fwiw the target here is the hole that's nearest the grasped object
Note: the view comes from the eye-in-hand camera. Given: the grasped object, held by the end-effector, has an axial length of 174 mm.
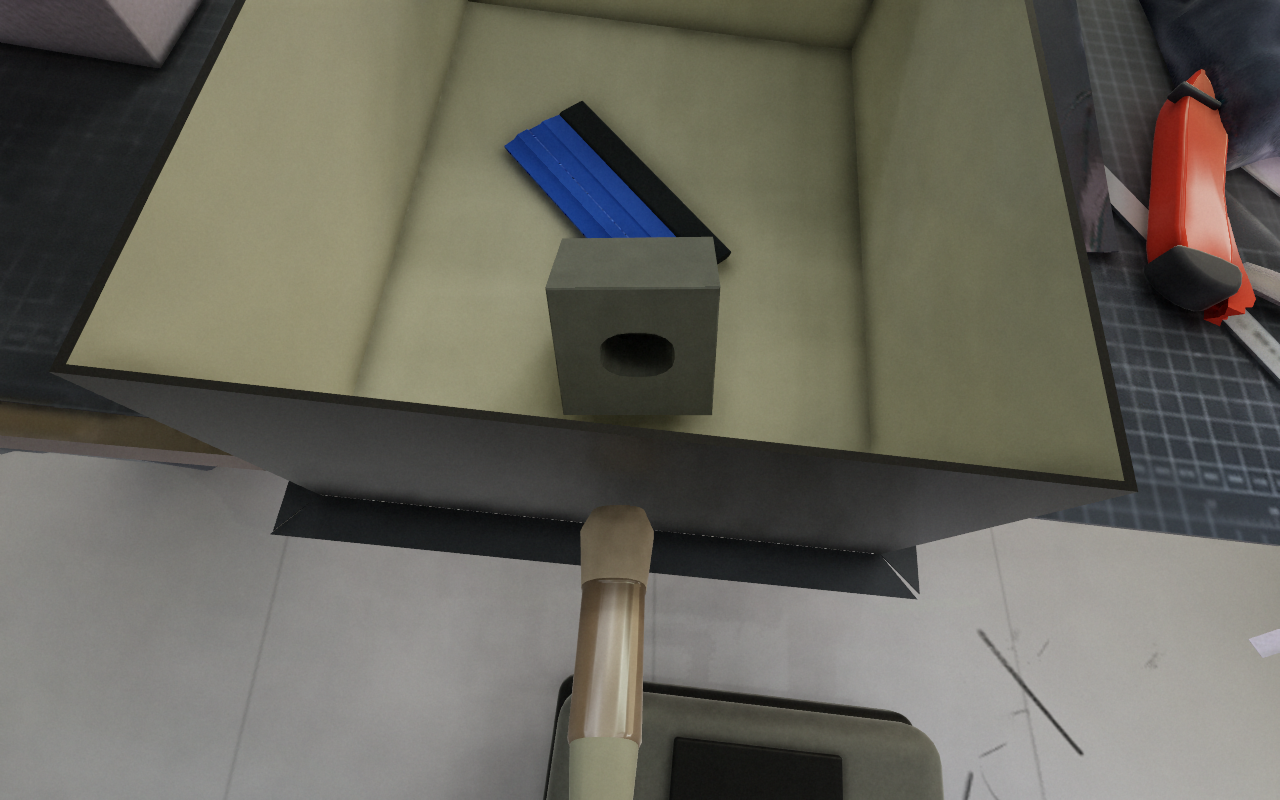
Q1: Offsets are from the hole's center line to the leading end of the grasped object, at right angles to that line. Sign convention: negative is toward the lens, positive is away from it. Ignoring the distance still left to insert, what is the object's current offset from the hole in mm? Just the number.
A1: 6.4

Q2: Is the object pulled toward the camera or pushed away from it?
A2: pushed

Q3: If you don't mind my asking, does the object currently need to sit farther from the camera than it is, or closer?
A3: closer

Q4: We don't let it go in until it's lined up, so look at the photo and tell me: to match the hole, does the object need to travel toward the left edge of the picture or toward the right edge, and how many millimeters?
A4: Toward the right edge, 1.6 mm

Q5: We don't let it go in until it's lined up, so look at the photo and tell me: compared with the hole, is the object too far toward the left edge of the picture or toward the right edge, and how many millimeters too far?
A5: Toward the left edge, 1.6 mm

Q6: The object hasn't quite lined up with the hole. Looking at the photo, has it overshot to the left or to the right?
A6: It has overshot to the left.
